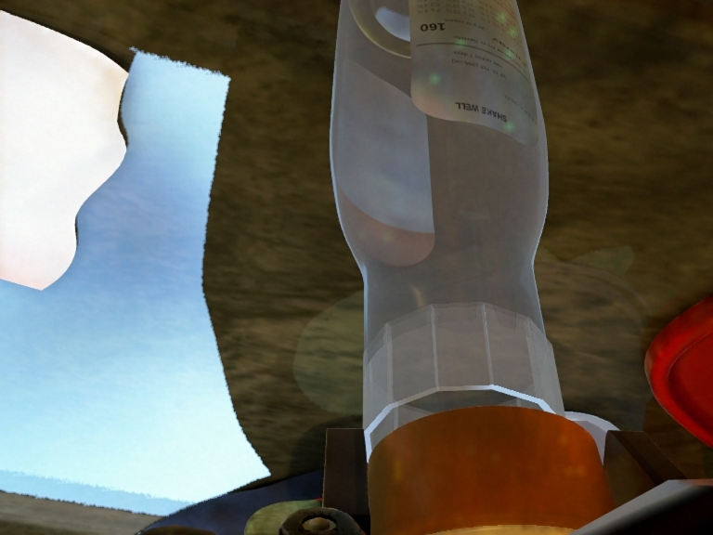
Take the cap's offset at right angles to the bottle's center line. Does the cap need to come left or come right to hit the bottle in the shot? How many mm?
Left, 3.0 mm
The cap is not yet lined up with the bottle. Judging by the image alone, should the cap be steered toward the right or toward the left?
Toward the left
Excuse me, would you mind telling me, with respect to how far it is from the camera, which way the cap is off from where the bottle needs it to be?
Too far from the camera
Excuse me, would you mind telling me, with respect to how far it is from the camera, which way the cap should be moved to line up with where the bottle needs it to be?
Nearer the camera
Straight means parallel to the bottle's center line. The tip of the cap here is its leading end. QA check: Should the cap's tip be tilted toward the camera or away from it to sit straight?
The tip should be tilted 4° away from the camera.
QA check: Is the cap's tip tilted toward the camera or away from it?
The tip is tilted 4° toward the camera.
